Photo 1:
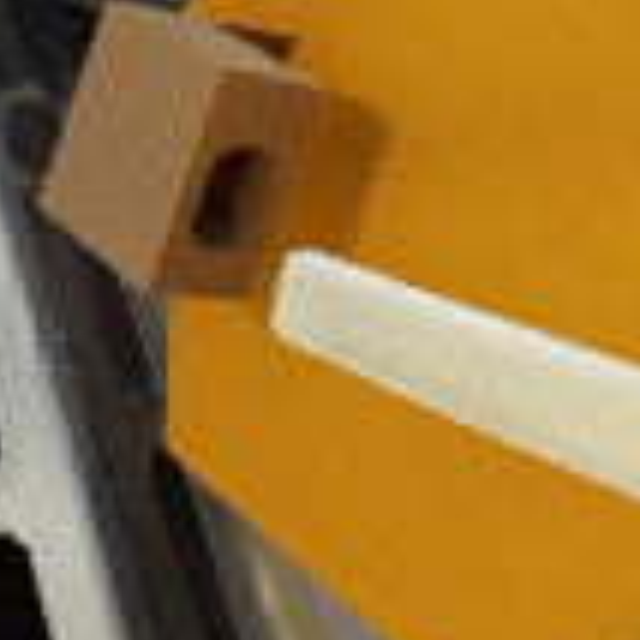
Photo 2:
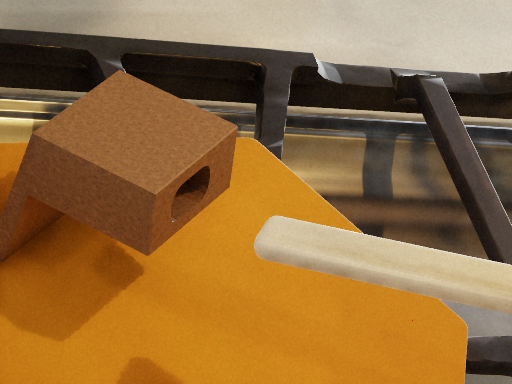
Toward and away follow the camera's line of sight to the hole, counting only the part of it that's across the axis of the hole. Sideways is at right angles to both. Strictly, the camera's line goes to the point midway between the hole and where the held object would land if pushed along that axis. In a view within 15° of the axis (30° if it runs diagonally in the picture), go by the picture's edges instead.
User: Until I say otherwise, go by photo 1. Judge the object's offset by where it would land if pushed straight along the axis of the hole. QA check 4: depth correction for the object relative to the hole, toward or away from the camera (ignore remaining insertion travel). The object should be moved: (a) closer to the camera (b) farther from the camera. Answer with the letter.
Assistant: b
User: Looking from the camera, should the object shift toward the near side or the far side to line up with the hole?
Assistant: Far side
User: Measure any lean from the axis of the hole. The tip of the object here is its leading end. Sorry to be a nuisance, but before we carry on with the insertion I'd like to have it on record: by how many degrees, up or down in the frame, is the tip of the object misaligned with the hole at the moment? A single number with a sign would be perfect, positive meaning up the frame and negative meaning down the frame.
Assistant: -8.1°
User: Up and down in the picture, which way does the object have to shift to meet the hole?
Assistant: Up
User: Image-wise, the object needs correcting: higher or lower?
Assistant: Higher
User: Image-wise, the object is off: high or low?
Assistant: Low
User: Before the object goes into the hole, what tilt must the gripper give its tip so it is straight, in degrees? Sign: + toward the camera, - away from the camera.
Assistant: +11.0°
